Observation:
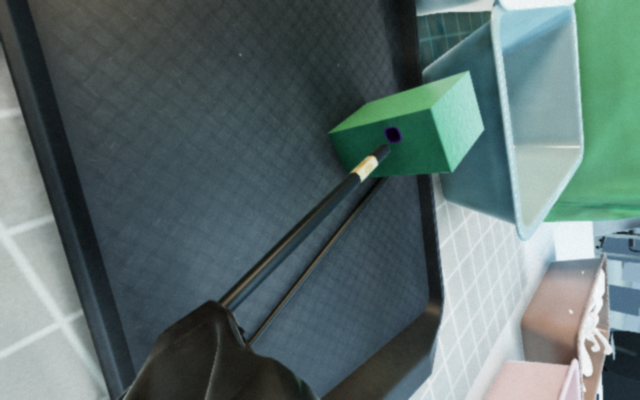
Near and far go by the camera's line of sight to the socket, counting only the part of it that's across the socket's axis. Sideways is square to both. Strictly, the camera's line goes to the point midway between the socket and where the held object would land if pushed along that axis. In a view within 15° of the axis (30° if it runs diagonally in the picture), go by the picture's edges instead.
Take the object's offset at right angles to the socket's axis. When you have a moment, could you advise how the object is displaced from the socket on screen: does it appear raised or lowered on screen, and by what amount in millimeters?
Lowered, 3 mm

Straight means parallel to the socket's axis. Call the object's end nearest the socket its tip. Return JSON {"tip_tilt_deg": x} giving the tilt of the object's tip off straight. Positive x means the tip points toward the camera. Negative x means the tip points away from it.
{"tip_tilt_deg": -6}
